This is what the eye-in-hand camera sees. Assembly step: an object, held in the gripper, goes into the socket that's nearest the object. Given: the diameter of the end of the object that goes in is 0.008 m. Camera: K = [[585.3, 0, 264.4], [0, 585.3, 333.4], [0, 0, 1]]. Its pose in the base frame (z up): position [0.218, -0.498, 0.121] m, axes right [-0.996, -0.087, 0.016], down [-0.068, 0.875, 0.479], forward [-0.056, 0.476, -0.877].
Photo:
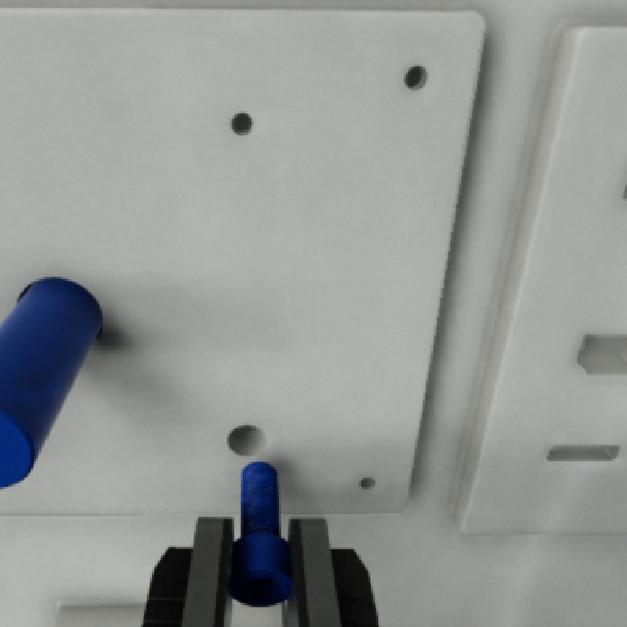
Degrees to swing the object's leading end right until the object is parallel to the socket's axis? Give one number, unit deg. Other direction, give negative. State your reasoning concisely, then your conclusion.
Leading end at (259, 473)
20 mm back along its center line: (260, 550)
If it were straight, that would be at (260, 543)
The difference has a component of 0.1 px right
At about 5.09 px/mm, that's 0.1 / 5.09 = 0.0 mm
Its rear end leans asin(0.0 / 20) = 0° that way
Answer: 0
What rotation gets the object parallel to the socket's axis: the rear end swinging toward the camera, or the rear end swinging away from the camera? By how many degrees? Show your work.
If it were straight, the object would be seen about 42° from end-on
It's seen about 48° from end-on
Its rear end leans 48 - 42 = 6° away from the camera, so its leading end points toward the camera
Answer: Toward, 6°
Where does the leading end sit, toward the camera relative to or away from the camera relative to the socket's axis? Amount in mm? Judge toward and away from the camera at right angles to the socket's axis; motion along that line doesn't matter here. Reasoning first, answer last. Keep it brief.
Leading end at (259, 473), socket at (247, 441)
Gap along the axis ≈ 5.7 mm
Pushed straight in, it lands at (259, 456)
Its miss has a component of 15.1 px away from the camera
Scale that way ≈ 3.37 px/mm
Offset = 15.1 / 3.37 = 4.5 mm
Answer: Away, 4.5 mm
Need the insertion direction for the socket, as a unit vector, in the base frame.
[0.00, 0.00, -1.00]
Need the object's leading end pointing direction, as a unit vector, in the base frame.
[0.01, -0.10, -0.99]
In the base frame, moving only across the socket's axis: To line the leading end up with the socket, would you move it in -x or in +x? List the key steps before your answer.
Move right ≈ -2.8 mm, along [-1.00, -0.08, 0.00]
Move away from the camera ≈ -4.5 mm, along [-0.08, 1.00, 0.00]
x: -2.8 × -1.0 + -4.5 × -0.08 = 3.2 mm
Answer: +x
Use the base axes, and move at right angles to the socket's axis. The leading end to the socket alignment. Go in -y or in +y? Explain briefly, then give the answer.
Move right ≈ -2.8 mm, along [-1.00, -0.08, 0.00]
Move away from the camera ≈ -4.5 mm, along [-0.08, 1.00, 0.00]
y: -2.8 × -0.08 + -4.5 × 1.0 = -4.3 mm
Answer: -y
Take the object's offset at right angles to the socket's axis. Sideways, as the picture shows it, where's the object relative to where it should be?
Too far right
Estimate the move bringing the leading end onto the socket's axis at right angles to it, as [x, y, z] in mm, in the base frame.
[3.2, -4.2, 0.0]
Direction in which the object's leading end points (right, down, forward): [-0.02, -0.57, 0.82]
